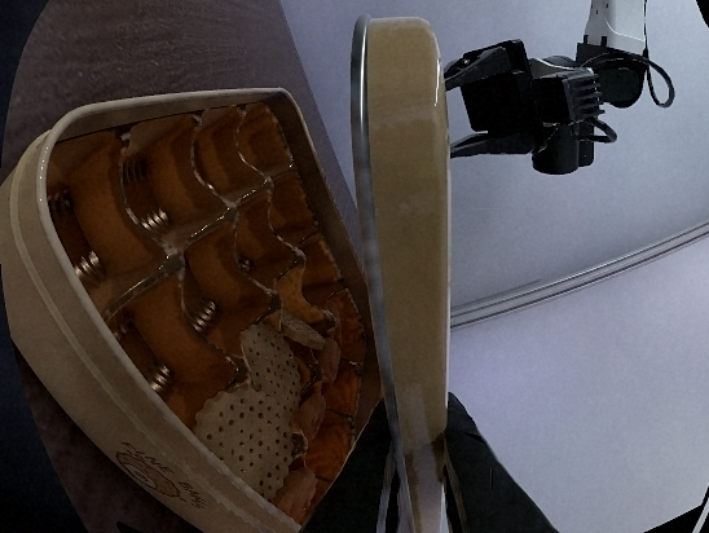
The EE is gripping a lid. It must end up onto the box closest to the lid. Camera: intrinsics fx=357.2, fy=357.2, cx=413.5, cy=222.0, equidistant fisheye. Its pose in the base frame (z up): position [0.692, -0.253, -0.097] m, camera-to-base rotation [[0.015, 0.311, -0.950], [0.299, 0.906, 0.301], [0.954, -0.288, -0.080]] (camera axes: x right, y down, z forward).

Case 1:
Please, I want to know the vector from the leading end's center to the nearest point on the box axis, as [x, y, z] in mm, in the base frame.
[11.1, -4.2, 0.0]

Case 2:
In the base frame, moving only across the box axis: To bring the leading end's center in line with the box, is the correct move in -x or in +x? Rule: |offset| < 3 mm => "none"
+x

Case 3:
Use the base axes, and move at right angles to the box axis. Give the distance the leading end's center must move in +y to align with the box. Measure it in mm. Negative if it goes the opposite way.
-4

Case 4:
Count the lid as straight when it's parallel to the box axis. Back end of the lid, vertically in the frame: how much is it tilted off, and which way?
13°, down

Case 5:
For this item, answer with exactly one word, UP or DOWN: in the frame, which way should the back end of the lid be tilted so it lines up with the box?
UP

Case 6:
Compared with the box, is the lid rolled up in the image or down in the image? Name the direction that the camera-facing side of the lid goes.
Down

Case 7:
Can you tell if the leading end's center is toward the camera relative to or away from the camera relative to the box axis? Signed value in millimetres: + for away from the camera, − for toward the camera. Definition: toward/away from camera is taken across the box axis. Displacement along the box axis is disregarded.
12

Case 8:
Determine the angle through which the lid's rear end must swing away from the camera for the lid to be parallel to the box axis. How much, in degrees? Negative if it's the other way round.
-8

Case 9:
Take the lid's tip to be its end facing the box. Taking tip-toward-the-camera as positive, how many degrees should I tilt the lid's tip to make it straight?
-8 degrees
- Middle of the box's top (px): (310, 293)
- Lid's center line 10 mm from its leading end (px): (416, 267)
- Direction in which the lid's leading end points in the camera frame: [-1.00, 0.06, -0.03]
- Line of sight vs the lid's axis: 88 degrees

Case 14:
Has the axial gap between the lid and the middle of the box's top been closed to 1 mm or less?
No
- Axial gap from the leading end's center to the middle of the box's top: 37 mm
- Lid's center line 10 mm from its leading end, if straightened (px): (415, 262)
